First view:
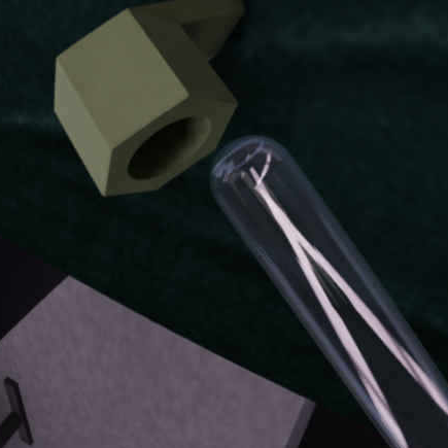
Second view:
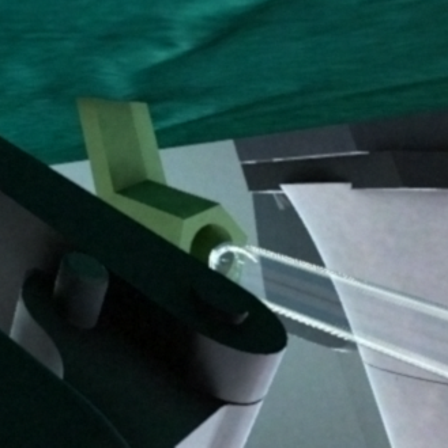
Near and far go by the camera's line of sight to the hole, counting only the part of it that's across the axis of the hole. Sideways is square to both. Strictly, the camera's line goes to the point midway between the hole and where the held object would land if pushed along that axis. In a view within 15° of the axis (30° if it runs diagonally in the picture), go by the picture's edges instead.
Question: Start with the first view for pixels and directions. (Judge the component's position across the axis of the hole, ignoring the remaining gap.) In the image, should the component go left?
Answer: Yes

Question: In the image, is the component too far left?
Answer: No

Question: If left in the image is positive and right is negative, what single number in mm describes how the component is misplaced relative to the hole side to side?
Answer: -11.7 mm

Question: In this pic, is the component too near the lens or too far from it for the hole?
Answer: Too near

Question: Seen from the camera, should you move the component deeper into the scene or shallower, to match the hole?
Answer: Deeper

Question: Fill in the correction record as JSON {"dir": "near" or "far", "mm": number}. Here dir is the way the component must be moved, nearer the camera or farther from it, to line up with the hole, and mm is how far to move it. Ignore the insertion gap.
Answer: {"dir": "far", "mm": 7.0}

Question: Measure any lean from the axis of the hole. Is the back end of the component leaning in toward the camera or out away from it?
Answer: away

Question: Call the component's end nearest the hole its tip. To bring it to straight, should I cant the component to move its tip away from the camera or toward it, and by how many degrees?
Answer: Tip away from the camera, 5°

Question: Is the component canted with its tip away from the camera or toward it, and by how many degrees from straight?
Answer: Tip toward the camera, 5°
